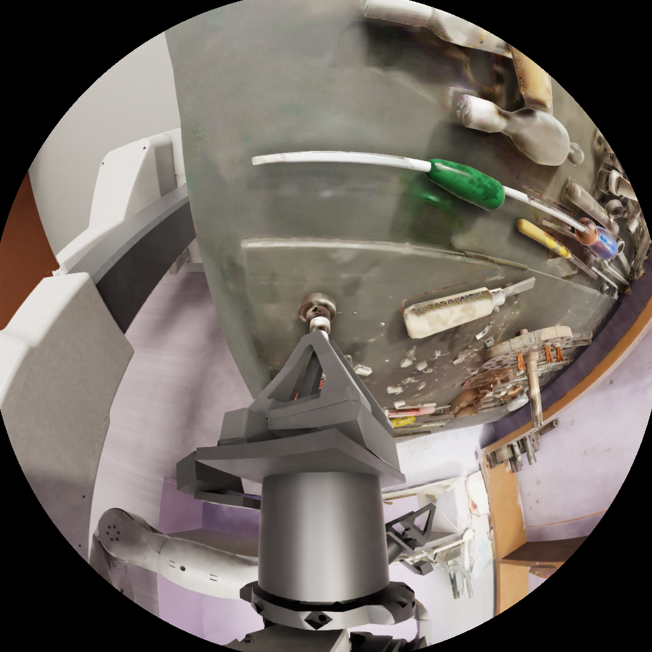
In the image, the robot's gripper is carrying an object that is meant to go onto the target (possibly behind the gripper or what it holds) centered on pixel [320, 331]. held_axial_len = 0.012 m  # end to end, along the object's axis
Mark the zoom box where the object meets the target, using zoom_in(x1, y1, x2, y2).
zoom_in(270, 270, 370, 370)
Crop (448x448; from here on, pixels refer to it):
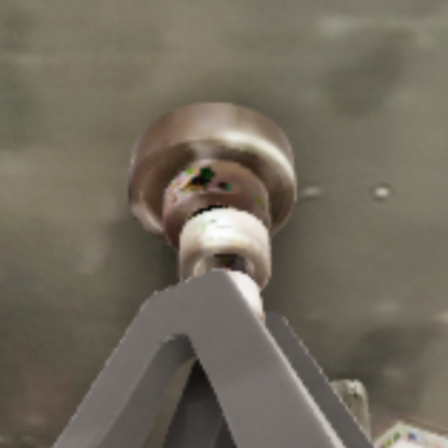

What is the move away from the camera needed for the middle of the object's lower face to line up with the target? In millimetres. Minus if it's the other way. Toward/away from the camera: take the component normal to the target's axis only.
3

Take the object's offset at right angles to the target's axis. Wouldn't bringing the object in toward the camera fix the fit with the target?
No

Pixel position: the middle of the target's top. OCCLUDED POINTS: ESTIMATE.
[224, 276]

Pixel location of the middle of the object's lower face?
[224, 293]

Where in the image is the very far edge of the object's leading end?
[225, 318]

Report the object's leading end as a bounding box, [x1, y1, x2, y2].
[190, 267, 258, 317]

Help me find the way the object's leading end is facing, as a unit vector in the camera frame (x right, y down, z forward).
[-0.08, -0.64, 0.76]

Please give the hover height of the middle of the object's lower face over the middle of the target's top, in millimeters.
6 mm

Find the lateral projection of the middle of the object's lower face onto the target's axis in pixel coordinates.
[224, 304]

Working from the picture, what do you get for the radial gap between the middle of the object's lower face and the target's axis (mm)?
3 mm
